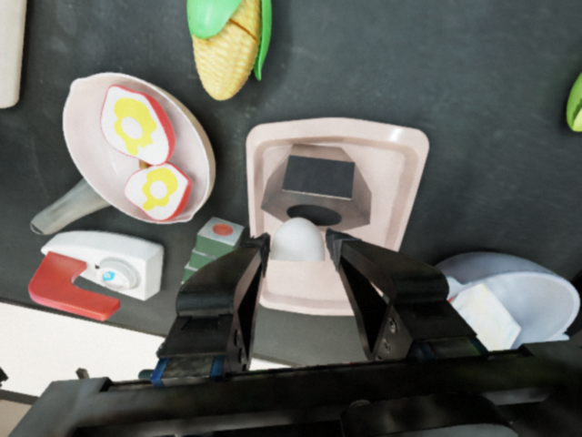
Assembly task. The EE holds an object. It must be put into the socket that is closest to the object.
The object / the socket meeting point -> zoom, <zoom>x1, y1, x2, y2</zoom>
<zoom>200, 150, 370, 320</zoom>
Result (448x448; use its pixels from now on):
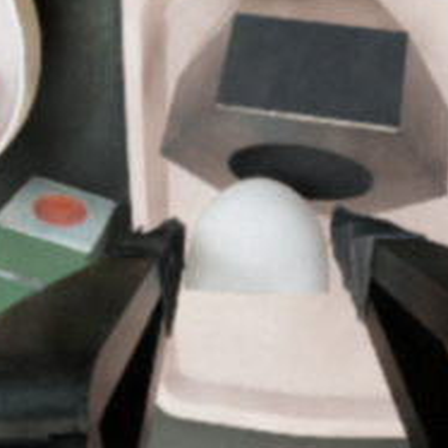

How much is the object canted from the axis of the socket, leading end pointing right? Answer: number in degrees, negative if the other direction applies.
-8

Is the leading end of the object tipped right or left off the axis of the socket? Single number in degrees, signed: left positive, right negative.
8

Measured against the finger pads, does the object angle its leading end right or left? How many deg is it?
Right, 5°

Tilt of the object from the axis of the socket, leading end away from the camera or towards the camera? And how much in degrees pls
Towards, 9°

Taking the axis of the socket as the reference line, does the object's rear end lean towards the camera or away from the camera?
Away

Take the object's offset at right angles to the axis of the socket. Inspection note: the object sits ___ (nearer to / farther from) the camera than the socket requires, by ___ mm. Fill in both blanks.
Nearer to, 3.4 mm

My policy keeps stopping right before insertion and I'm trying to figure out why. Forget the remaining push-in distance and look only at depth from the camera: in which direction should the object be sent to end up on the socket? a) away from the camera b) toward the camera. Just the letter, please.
a
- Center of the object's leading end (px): [259, 178]
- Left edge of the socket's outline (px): [226, 163]
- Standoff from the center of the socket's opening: 4.1 mm
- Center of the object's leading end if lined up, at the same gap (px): [296, 188]
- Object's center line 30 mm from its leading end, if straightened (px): [239, 288]
